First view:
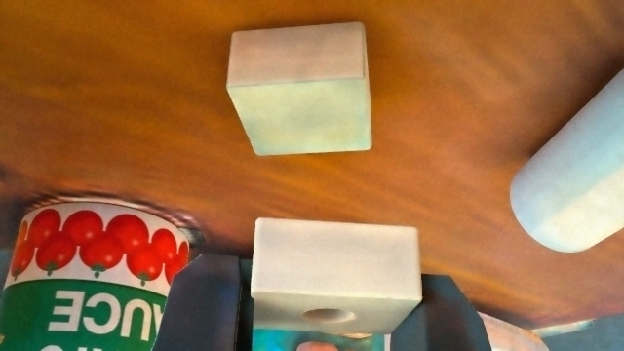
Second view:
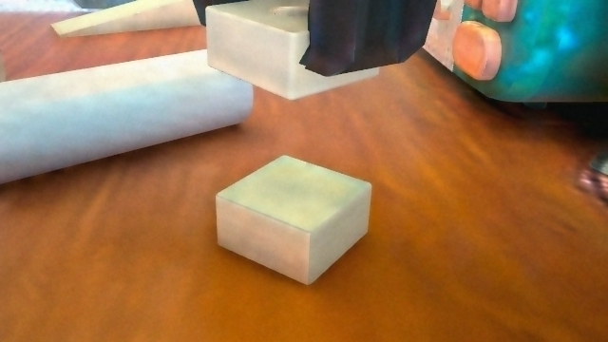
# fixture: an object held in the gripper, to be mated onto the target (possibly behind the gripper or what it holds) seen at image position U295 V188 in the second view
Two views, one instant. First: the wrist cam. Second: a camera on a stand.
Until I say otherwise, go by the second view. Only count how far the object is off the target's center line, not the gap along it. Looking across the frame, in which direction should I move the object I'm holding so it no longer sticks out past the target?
To the right.
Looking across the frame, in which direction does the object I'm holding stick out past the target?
To the left.
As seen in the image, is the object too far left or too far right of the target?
Too far left
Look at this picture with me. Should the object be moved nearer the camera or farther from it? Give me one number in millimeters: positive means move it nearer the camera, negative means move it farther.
+7.2 mm
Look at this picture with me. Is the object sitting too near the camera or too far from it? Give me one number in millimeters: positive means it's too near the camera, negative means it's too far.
-7.2 mm
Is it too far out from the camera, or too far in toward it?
Too far out from the camera, 7.2 mm.
